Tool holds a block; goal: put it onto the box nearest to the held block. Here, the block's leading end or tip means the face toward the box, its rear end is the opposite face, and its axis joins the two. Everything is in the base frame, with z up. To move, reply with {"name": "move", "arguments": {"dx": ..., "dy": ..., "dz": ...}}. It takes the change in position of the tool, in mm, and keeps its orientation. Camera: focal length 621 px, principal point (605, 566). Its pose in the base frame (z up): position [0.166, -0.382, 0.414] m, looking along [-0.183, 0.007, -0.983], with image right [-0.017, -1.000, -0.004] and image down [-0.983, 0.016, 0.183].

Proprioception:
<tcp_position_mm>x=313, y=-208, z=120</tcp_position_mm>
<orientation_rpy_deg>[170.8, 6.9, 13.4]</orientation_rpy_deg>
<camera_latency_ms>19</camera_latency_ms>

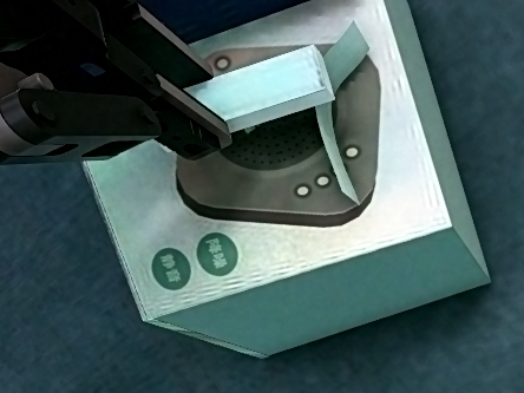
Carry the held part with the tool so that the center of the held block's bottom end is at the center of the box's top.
{"name": "move", "arguments": {"dx": -12, "dy": 7, "dz": -18}}
